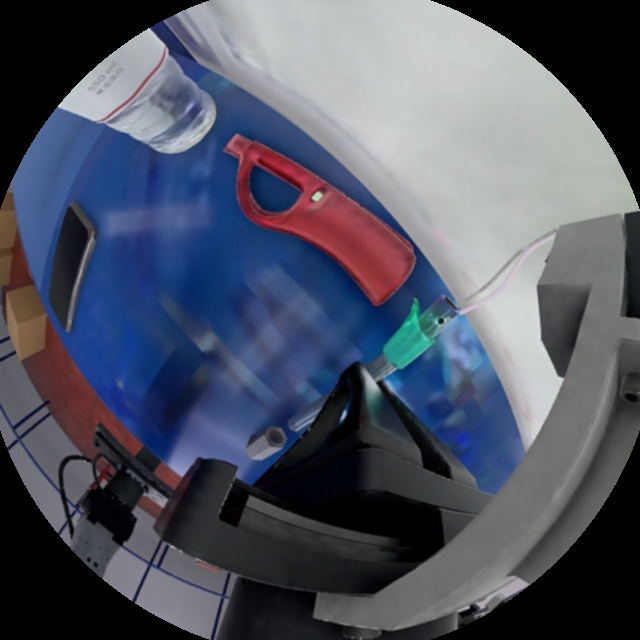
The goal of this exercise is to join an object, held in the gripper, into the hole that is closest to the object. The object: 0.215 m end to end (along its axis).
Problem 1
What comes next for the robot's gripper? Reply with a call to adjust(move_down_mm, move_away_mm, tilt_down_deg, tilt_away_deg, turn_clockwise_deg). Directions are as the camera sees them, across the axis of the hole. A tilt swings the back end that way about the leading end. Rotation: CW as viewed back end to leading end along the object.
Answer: adjust(-0.3, -4.6, -2, 2, 0)
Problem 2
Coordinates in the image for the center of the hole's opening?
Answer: (276, 437)
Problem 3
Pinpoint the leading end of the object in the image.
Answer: (293, 425)
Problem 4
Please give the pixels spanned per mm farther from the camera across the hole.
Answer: 1.1
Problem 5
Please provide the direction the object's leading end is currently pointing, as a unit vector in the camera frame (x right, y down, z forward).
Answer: [-0.55, 0.63, 0.55]
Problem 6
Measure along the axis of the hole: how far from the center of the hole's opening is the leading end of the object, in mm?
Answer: 21 mm
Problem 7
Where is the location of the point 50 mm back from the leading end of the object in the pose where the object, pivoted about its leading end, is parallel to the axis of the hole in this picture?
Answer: (334, 394)
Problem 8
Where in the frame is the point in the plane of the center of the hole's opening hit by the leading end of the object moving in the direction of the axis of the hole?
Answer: (280, 434)
